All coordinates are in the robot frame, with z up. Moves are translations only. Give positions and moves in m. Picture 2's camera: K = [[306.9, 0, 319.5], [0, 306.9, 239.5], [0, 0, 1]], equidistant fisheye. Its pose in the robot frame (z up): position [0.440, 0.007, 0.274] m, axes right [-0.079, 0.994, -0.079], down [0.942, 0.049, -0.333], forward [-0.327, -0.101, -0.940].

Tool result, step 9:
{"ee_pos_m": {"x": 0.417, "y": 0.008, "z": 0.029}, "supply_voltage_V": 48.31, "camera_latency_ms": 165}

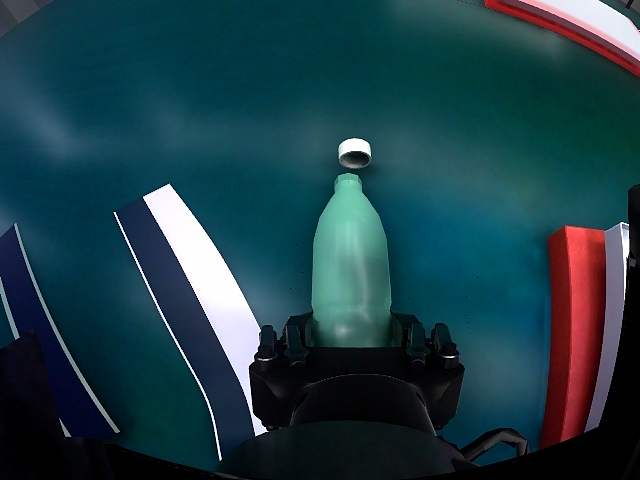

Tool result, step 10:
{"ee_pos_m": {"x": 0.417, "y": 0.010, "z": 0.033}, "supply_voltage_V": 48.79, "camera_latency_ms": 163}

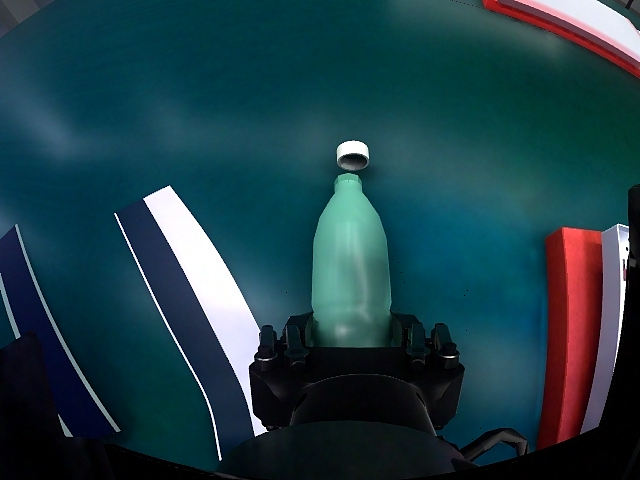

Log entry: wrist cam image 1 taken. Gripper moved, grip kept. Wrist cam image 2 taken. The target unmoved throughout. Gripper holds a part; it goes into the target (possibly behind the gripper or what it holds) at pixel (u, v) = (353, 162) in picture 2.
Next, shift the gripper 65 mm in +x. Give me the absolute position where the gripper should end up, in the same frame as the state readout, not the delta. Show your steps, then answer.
Now at {"x": 0.417, "y": 0.010, "z": 0.033}
Move by {"x": 0.065, "y": 0.000, "z": 0.000}
x: 0.417 + 0.065 = 0.482
y: 0.010 + 0.000 = 0.010
z: 0.033 + 0.000 = 0.033
Final answer: {"x": 0.482, "y": 0.010, "z": 0.033}

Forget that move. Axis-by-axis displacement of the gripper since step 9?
{"x": 0.000, "y": 0.002, "z": 0.004}
